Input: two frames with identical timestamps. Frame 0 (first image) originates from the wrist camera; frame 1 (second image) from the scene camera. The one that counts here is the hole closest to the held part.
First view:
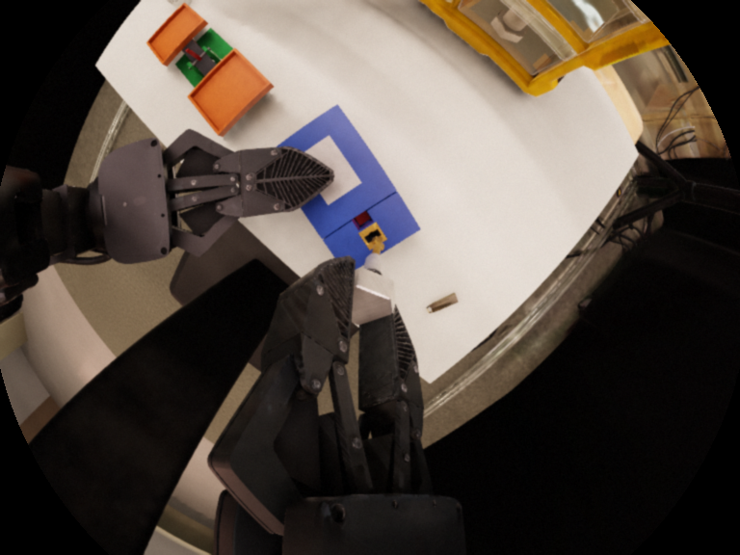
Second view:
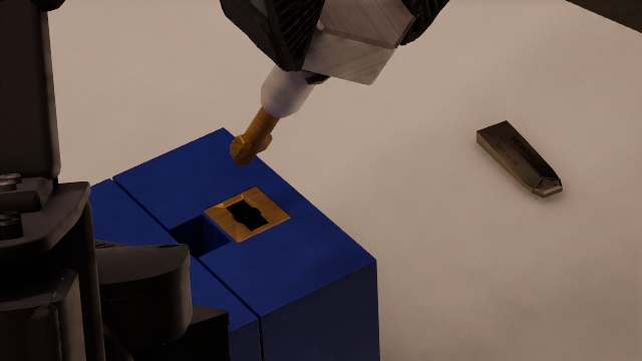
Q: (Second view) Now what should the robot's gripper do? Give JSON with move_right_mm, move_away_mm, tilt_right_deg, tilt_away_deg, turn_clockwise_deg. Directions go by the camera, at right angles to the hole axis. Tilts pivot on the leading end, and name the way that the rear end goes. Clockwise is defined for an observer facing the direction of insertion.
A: {"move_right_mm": 1.2, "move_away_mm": -5.3, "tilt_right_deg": -26, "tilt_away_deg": 12, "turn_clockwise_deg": 0}
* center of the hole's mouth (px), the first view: (372, 236)
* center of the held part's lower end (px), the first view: (379, 237)
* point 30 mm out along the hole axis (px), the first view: (373, 242)
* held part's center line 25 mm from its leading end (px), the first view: (374, 257)
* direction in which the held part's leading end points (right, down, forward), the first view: [0.17, -0.70, 0.69]
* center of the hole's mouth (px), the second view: (247, 213)
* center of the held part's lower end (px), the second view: (238, 162)
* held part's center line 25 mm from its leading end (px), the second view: (275, 105)
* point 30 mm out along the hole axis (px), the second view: (240, 127)
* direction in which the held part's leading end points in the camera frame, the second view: [-0.42, 0.61, 0.68]
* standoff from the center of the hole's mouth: 14.1 mm
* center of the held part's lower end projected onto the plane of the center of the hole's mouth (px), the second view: (241, 202)
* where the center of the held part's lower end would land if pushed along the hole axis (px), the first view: (379, 234)
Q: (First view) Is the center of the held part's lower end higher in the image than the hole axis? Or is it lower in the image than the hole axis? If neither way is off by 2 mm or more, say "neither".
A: neither
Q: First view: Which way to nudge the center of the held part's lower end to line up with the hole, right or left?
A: left
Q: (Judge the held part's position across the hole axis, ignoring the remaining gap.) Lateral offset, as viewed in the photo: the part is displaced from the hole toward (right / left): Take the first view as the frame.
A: Right
